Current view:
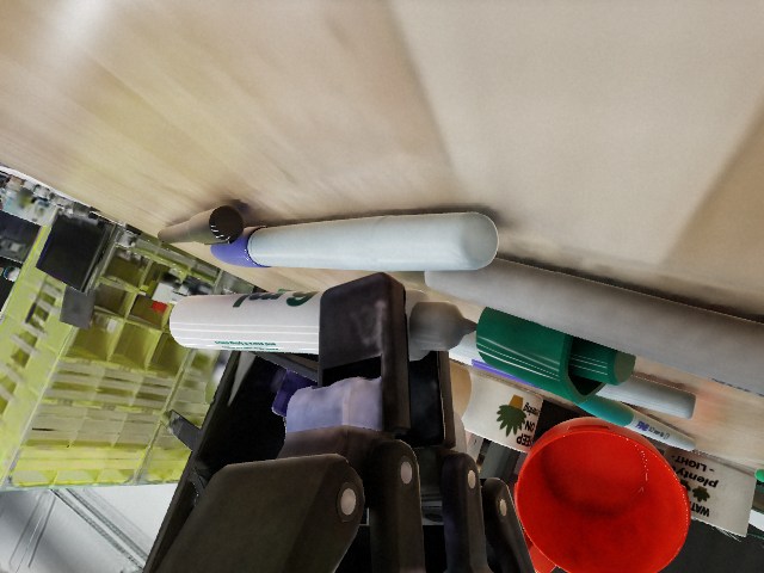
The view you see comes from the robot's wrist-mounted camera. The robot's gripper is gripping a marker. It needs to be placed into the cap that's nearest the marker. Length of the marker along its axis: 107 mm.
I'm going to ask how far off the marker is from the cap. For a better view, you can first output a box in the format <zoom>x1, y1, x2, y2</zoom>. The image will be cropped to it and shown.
<zoom>390, 240, 580, 430</zoom>
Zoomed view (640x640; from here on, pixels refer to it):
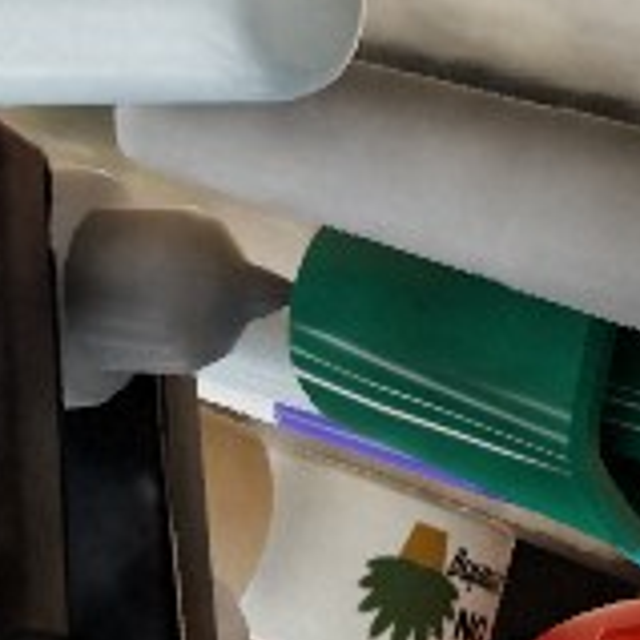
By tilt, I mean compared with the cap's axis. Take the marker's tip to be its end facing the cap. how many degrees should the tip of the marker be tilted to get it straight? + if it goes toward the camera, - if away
+16°
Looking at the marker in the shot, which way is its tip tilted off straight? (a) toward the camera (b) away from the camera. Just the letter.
b
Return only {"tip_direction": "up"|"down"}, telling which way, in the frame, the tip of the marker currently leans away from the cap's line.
{"tip_direction": "up"}
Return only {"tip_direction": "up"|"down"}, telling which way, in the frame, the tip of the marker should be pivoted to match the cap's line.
{"tip_direction": "down"}
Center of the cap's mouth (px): (367, 307)
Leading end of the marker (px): (299, 293)
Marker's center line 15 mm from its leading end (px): (107, 290)
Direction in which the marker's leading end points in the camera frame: [0.82, -0.03, -0.57]
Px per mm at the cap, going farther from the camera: 9.8
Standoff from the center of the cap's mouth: 0.60 cm
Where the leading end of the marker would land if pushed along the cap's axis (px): (369, 308)
